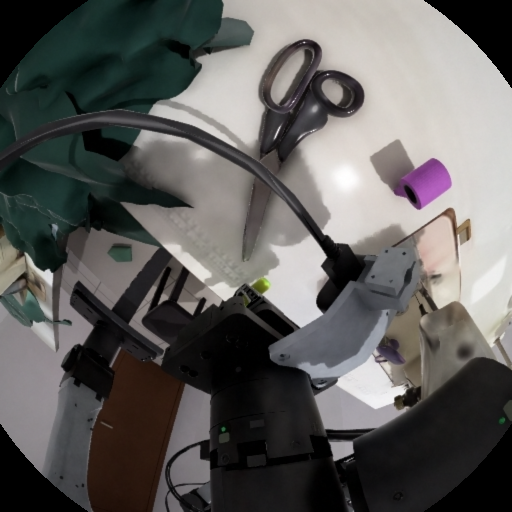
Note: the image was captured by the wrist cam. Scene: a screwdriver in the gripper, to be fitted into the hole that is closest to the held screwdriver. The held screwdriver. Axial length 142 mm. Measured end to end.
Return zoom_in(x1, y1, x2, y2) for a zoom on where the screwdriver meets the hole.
zoom_in(210, 140, 510, 440)
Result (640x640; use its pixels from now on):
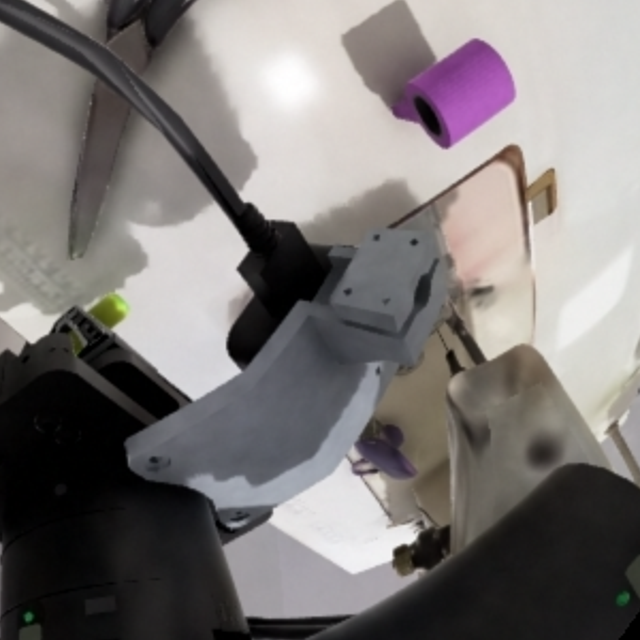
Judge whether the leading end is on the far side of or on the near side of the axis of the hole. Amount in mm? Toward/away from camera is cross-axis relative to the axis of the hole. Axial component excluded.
Unclear from this view: somewhere between 1 mm to the far side and 12 mm to the far side. I'd look again from closer, or from another side.
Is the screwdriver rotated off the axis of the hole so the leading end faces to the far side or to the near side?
Far side
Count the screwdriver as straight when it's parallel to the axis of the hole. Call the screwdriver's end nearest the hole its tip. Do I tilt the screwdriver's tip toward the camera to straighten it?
Yes.
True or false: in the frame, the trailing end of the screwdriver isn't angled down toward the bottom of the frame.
False
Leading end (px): (124, 300)
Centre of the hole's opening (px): (427, 116)
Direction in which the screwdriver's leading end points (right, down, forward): [0.73, -0.64, -0.22]
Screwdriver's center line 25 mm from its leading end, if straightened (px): (80, 325)
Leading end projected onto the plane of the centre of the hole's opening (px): (421, 113)
